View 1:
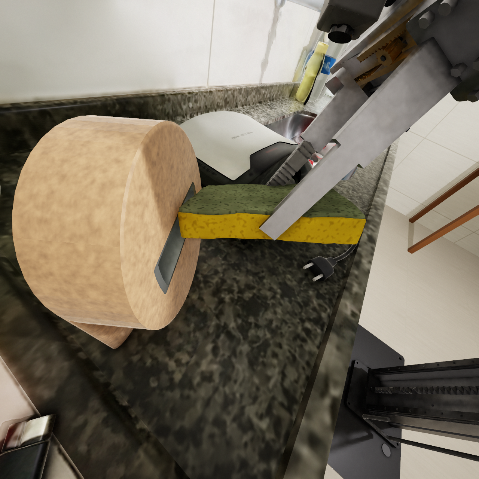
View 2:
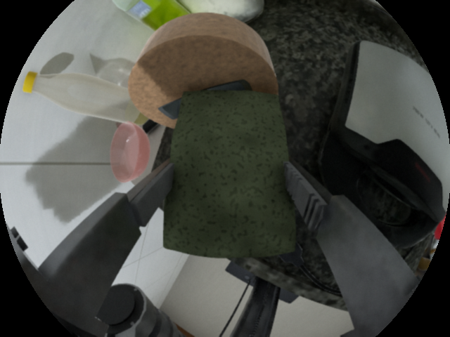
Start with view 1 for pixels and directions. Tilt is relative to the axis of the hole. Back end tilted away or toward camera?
toward
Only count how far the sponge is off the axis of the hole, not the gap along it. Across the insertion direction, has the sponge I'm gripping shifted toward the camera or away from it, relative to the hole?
It has shifted away from the camera.
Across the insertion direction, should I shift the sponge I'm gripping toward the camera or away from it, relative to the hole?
I should shift it toward the camera.
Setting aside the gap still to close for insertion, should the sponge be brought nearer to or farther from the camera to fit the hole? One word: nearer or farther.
nearer
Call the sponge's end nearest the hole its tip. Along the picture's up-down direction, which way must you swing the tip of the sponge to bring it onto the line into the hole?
Upward
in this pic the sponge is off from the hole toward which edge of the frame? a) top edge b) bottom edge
a
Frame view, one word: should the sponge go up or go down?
down
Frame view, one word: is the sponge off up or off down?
up
